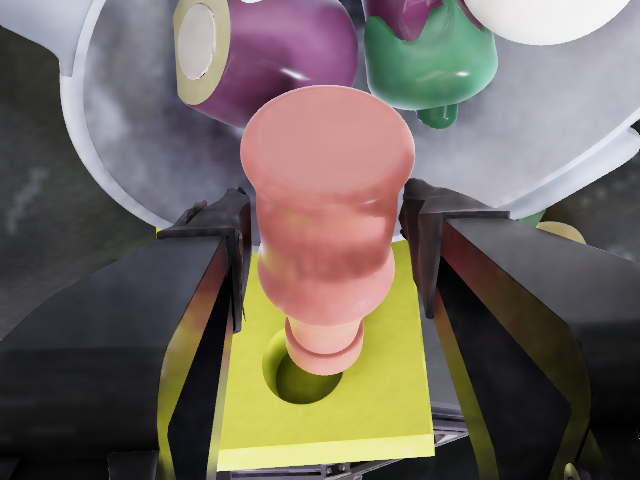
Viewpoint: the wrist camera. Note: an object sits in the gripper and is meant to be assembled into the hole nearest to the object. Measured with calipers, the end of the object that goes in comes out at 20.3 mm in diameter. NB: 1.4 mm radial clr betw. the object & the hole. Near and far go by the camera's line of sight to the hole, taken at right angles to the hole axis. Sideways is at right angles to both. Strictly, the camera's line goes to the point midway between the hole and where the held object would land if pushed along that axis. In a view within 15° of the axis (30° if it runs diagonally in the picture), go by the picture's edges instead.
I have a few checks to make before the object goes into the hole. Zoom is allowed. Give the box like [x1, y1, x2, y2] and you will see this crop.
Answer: [180, 160, 480, 460]
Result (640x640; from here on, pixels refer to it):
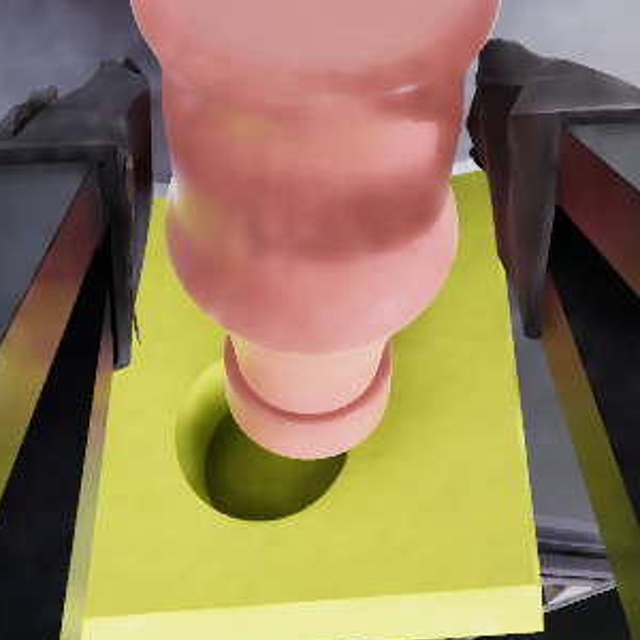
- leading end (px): (307, 389)
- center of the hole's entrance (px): (262, 431)
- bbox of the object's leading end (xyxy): [226, 320, 388, 463]
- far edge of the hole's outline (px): (220, 358)
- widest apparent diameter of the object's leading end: 162 px
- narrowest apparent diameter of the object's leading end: 142 px
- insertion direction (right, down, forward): [0.15, 0.42, 0.89]
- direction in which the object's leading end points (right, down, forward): [0.00, 0.61, 0.79]
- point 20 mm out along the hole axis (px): (232, 386)
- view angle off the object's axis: 29.3 degrees
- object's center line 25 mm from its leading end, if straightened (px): (274, 324)
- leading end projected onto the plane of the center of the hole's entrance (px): (315, 405)

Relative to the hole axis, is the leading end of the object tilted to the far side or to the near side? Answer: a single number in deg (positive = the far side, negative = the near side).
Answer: -6.7

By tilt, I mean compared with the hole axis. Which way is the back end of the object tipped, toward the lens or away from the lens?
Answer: Away from the lens

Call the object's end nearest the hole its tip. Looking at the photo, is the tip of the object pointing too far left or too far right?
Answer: It's pointing too far left.

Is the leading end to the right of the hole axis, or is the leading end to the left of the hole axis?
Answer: right

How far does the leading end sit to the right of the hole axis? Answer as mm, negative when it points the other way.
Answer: 7.6
